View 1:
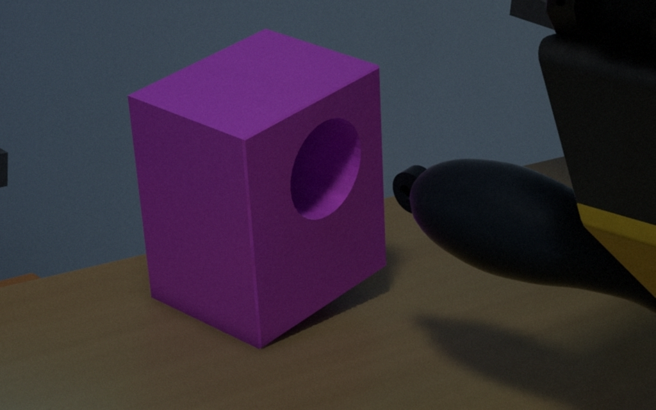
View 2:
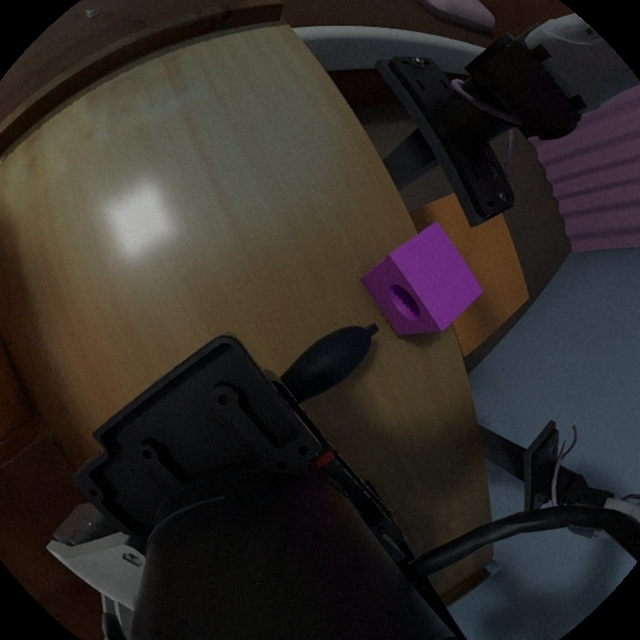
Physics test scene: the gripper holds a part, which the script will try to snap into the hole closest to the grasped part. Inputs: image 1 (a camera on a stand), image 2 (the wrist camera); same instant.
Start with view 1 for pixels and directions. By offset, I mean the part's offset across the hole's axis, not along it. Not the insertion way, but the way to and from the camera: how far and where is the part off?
3.1 mm too close to the camera
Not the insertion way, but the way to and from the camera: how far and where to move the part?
3.1 mm farther from the camera
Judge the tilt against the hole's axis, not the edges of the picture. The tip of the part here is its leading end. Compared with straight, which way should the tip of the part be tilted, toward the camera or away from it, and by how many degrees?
Toward the camera, 2°
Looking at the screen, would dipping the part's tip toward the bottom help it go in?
No
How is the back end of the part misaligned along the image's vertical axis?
Tilted up
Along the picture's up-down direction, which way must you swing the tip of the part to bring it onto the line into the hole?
Upward
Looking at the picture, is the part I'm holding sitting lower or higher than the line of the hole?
higher
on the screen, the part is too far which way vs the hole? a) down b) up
b
